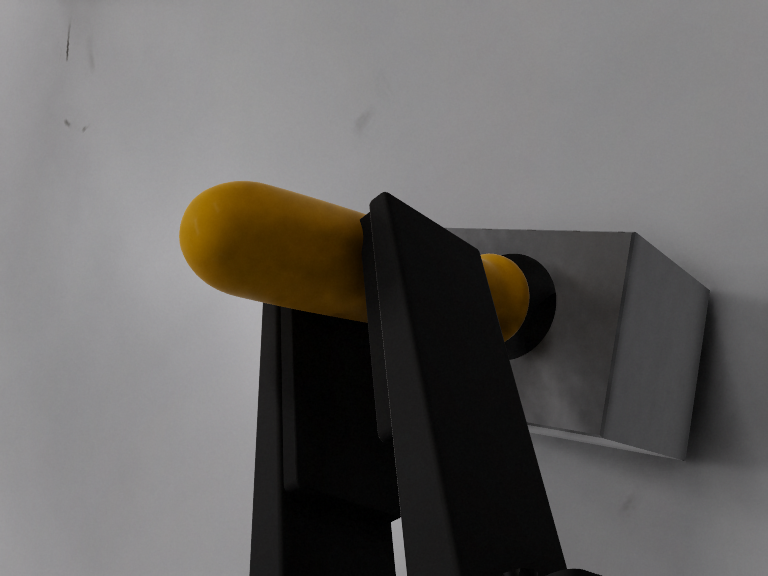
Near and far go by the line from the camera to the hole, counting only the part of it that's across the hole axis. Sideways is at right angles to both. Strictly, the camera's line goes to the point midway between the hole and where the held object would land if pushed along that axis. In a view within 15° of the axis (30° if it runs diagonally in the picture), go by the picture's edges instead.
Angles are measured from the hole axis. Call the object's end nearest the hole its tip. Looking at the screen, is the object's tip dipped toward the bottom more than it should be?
No
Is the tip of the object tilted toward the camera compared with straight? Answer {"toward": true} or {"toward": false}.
{"toward": true}
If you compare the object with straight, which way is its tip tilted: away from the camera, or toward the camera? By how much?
Toward the camera, 2.0 degrees
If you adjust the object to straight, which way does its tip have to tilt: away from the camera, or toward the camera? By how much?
Away from the camera, 2.0 degrees
